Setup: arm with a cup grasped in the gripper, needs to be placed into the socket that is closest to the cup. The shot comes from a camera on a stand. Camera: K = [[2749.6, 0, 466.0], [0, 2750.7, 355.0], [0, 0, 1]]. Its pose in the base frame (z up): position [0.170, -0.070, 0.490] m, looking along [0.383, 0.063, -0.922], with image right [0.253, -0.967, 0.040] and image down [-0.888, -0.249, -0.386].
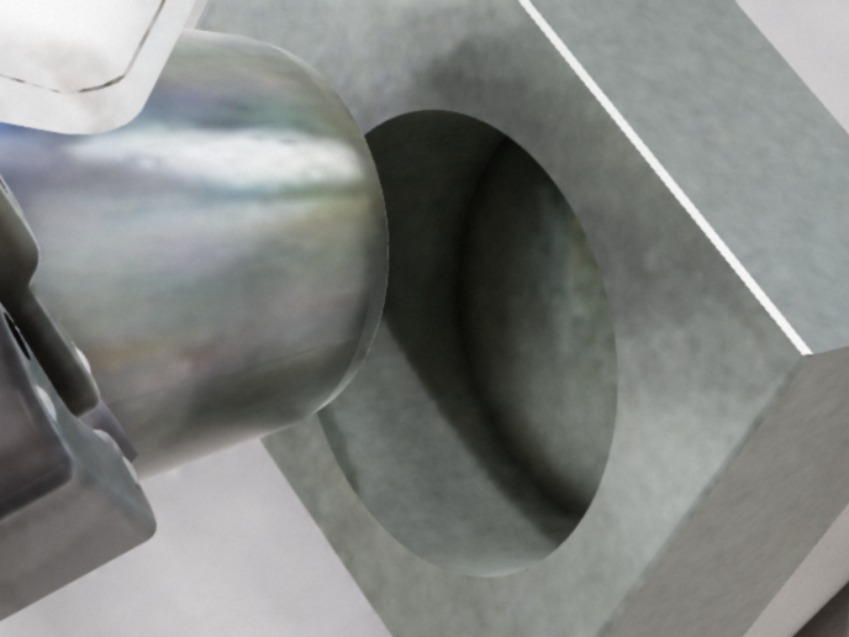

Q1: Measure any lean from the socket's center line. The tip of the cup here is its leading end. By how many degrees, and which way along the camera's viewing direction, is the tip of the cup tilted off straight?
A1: 3° away from the camera
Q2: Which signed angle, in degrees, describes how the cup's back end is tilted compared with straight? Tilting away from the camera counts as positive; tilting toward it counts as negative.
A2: -3°
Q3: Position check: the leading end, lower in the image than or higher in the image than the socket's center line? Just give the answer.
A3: higher
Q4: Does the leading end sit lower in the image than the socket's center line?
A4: no
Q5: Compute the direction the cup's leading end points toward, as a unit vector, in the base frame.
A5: [0.55, -0.61, -0.57]
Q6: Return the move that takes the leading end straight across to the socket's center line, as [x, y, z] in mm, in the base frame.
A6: [-19.0, -18.6, 1.9]
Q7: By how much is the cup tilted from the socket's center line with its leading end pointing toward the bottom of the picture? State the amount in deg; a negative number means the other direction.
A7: +1
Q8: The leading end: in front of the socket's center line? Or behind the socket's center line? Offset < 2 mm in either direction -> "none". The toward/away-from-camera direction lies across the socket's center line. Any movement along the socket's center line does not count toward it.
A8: behind
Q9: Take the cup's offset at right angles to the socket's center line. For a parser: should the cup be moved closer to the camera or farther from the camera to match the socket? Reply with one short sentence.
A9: It should be moved closer to the camera.
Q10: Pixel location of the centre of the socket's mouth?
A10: [449, 345]
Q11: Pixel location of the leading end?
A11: [260, 232]
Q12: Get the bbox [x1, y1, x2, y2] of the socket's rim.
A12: [300, 110, 616, 576]
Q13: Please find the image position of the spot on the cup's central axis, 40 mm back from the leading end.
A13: [51, 257]
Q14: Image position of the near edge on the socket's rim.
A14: [612, 321]
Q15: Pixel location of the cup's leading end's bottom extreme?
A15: [289, 422]
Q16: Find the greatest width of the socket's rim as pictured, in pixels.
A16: 472 px
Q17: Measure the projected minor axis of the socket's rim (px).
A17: 308 px
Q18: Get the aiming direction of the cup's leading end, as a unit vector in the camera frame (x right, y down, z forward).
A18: [0.70, -0.12, 0.70]
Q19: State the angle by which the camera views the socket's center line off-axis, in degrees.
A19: 49 degrees
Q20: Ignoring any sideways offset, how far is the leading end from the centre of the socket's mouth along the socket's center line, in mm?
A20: 21.9 mm
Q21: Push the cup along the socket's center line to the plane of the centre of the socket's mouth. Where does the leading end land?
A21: [367, 216]
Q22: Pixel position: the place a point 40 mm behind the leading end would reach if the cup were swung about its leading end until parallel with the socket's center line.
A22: [44, 265]
